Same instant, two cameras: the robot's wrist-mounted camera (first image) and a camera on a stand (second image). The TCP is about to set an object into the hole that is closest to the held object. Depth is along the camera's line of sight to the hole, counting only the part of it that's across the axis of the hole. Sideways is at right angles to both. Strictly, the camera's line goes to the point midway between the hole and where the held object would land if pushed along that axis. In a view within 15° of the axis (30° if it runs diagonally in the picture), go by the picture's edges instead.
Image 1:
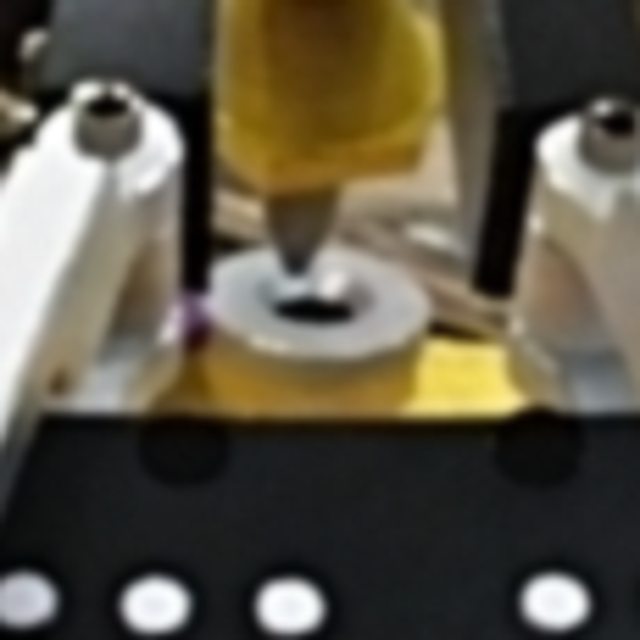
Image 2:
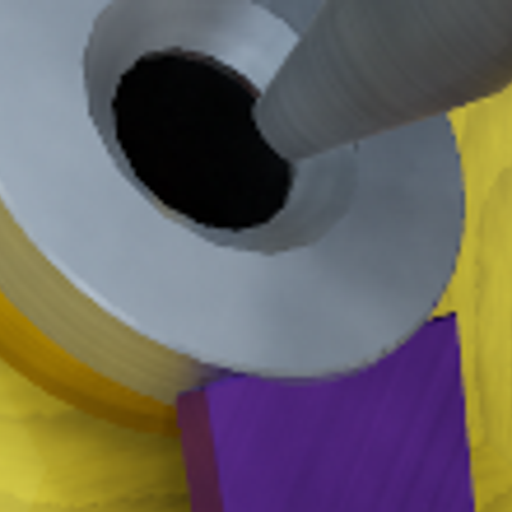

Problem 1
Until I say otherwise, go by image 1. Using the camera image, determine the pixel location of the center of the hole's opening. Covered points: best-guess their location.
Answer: (315, 296)
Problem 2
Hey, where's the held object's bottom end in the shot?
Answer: (295, 268)
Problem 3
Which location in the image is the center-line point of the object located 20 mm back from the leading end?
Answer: (304, 165)
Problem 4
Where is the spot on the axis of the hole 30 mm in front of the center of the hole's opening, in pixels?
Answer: (333, 82)
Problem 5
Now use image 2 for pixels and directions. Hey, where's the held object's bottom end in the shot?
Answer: (278, 131)
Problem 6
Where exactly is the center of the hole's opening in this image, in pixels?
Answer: (224, 116)
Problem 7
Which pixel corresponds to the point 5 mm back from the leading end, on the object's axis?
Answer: (344, 81)
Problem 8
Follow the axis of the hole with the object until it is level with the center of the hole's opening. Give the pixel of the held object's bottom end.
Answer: (249, 165)
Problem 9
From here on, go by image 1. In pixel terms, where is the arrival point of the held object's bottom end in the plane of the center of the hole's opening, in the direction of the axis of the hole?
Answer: (293, 294)
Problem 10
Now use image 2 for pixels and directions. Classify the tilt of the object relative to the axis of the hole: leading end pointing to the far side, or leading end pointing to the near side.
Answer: near side
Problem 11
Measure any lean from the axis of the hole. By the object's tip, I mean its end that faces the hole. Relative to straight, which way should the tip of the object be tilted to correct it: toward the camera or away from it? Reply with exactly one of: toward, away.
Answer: away
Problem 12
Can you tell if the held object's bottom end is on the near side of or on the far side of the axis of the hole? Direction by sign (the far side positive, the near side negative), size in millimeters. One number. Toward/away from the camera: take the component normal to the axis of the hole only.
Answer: -1
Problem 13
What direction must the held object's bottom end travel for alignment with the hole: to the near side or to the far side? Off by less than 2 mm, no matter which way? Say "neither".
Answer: neither
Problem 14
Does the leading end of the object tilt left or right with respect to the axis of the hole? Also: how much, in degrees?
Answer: left, 10 degrees
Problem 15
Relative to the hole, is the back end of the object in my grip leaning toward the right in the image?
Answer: Yes
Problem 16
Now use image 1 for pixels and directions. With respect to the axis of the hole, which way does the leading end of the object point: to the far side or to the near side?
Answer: far side
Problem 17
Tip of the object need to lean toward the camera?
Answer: Yes
